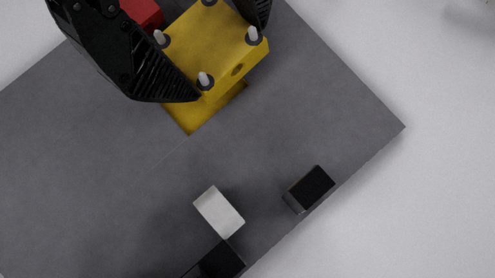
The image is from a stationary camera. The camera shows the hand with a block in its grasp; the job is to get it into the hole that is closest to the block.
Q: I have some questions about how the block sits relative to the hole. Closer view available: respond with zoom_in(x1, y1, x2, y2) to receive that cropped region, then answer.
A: zoom_in(100, 0, 370, 270)
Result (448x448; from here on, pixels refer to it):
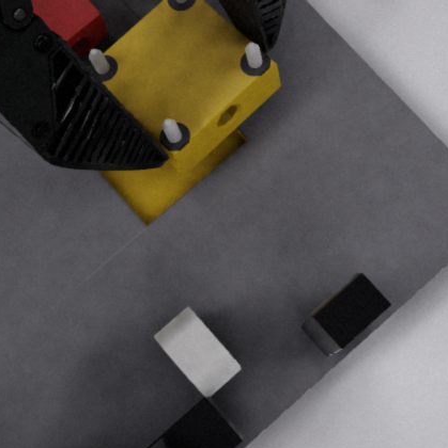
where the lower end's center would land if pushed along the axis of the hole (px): (190,96)
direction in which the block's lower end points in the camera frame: [0.12, 0.30, 0.95]
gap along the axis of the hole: 5.4 mm

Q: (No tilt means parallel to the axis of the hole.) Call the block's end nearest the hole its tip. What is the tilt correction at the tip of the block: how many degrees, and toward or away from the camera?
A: 8.4° away from the camera

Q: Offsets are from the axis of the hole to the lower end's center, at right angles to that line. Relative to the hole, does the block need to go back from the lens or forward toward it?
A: Forward toward the lens, 9.7 mm.

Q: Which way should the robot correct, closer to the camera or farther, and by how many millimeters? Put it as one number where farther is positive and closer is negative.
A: -9.7 mm

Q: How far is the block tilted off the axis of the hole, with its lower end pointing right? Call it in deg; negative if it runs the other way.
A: 4.3

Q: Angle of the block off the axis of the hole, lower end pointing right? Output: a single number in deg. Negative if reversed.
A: 4.3
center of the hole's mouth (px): (154,133)

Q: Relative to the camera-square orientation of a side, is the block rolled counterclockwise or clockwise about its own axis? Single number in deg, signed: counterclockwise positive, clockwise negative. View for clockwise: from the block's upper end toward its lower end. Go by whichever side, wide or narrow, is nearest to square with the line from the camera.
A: 22.8
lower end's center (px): (188,91)

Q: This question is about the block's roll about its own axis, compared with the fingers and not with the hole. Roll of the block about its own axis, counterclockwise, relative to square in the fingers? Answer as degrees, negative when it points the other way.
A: -3.7
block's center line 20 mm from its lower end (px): (177,64)
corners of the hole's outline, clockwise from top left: (59,128), (162,43), (250,139), (146,227)

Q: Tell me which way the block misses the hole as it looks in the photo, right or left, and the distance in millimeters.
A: Right, 15.7 millimeters

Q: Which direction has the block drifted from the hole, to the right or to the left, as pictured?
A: It has drifted to the right.

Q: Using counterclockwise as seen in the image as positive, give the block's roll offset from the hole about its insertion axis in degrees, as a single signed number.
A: 2.8

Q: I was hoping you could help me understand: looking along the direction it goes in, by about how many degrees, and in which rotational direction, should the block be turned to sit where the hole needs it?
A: 2.8° clockwise
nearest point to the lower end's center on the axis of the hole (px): (152,129)
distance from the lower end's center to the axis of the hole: 18.5 mm
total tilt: 9.4 deg
